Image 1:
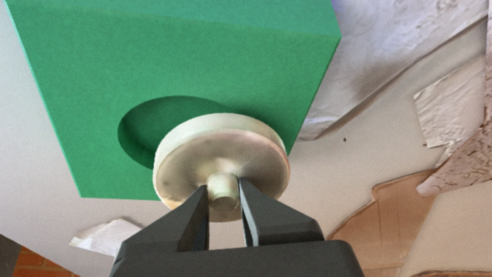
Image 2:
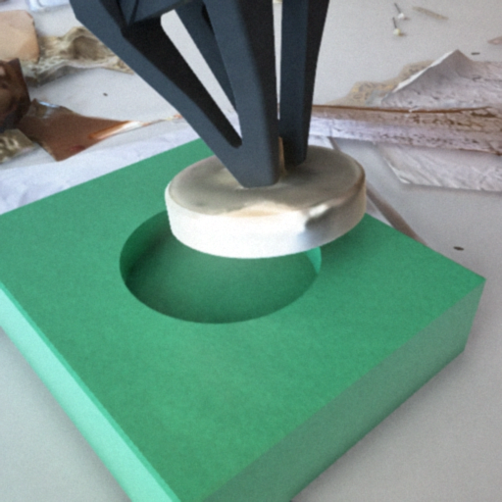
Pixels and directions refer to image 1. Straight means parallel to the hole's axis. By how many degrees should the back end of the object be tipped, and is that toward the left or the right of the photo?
2°, toward the left.

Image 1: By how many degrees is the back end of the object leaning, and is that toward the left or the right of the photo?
2°, toward the right.

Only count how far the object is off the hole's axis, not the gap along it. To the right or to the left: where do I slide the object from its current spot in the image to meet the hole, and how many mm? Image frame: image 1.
To the left, 18.9 mm

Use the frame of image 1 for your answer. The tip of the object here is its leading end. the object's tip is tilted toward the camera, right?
no

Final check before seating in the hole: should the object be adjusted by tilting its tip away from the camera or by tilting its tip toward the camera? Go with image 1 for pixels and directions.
It should be adjusted by tilting its tip 11° toward the camera.

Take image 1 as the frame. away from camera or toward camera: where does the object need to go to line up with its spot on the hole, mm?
toward camera, 4.3 mm
